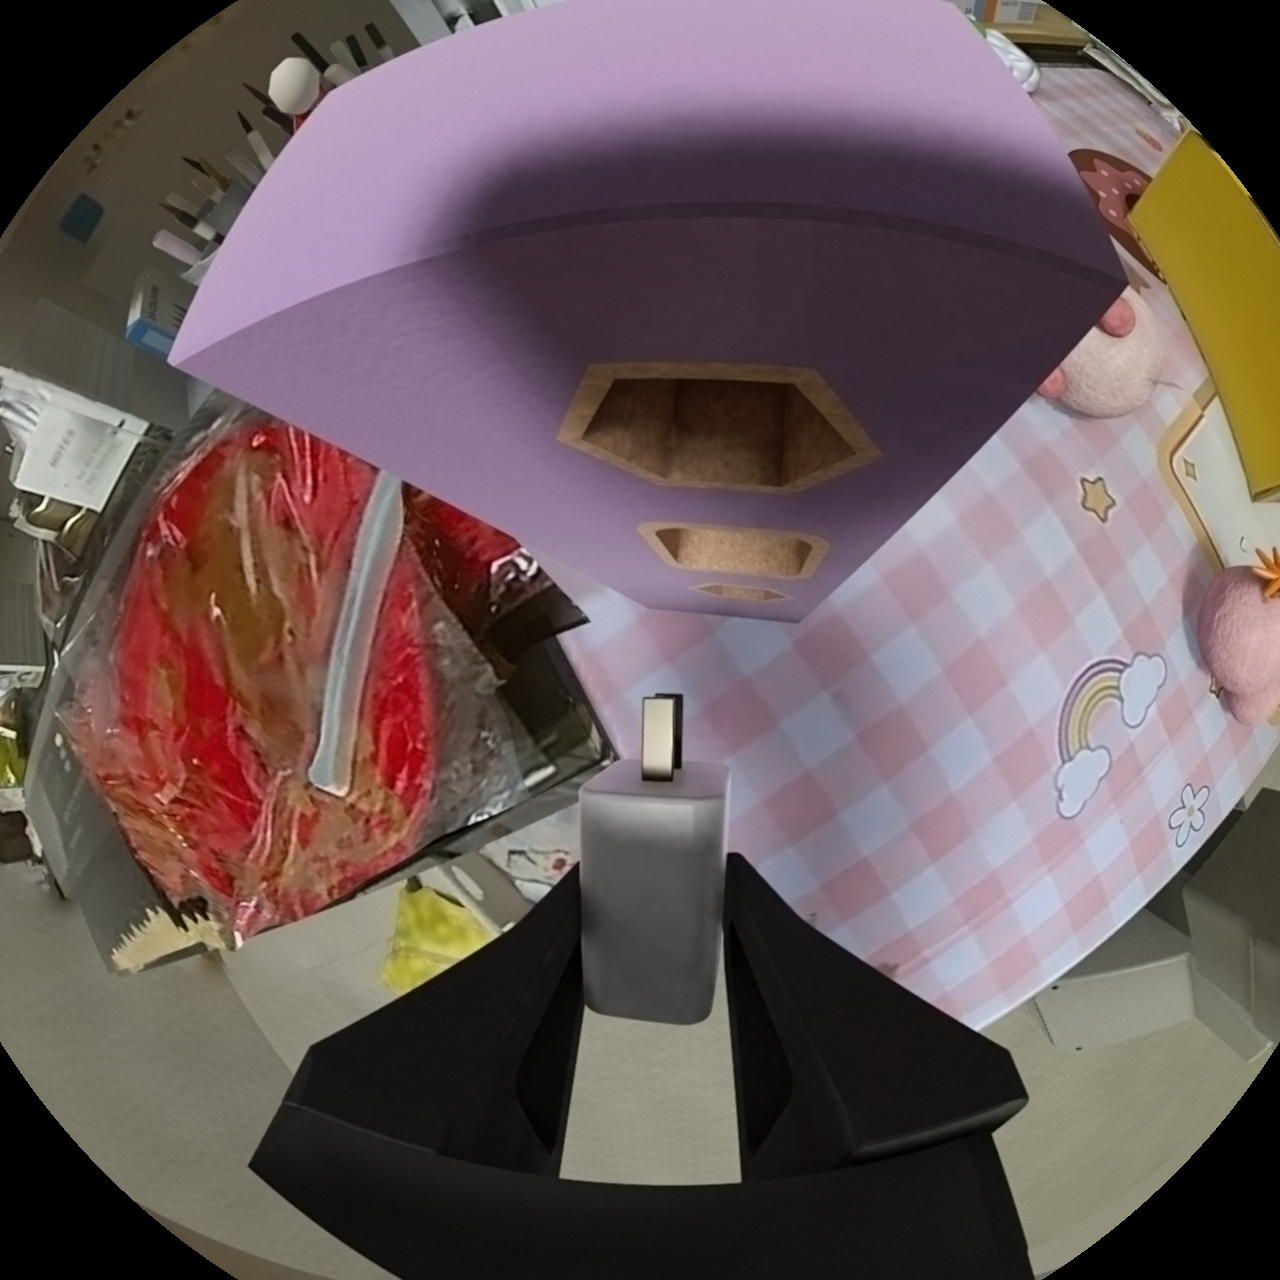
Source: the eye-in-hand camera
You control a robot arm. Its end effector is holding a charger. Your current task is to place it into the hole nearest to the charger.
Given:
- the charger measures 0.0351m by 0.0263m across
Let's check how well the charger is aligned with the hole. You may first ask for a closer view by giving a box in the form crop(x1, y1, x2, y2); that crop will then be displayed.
crop(290, 320, 980, 1010)
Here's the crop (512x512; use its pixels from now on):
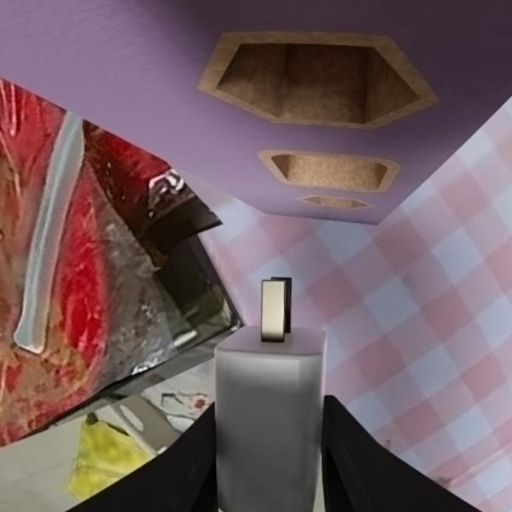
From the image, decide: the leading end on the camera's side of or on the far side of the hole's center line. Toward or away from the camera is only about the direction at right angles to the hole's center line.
Far side
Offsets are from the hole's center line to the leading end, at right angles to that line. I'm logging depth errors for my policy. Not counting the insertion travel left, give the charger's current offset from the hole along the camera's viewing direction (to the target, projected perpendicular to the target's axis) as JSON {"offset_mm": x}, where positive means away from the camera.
{"offset_mm": 2}
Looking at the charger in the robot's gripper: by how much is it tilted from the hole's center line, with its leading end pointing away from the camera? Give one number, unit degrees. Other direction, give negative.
0.6
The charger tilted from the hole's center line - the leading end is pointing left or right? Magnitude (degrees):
Left, 5.9°
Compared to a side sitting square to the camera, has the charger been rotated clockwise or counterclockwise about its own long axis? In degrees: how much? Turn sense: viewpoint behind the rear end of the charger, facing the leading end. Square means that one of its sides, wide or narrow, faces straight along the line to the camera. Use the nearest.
Counterclockwise, 9.2°
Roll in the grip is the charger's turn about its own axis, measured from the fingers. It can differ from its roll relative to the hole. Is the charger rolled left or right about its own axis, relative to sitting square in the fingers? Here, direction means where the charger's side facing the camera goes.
Left
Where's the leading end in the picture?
[277, 278]
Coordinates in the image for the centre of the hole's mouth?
[330, 174]
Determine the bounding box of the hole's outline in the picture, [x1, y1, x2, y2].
[266, 153, 390, 191]
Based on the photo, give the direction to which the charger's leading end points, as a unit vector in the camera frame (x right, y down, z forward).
[0.01, -1.00, 0.05]
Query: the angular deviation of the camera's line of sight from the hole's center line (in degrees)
78.3°
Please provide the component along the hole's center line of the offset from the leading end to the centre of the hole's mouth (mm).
29 mm
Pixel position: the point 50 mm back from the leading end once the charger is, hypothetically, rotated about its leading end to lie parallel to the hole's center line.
[256, 446]
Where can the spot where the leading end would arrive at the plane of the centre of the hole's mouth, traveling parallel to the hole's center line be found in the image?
[289, 172]
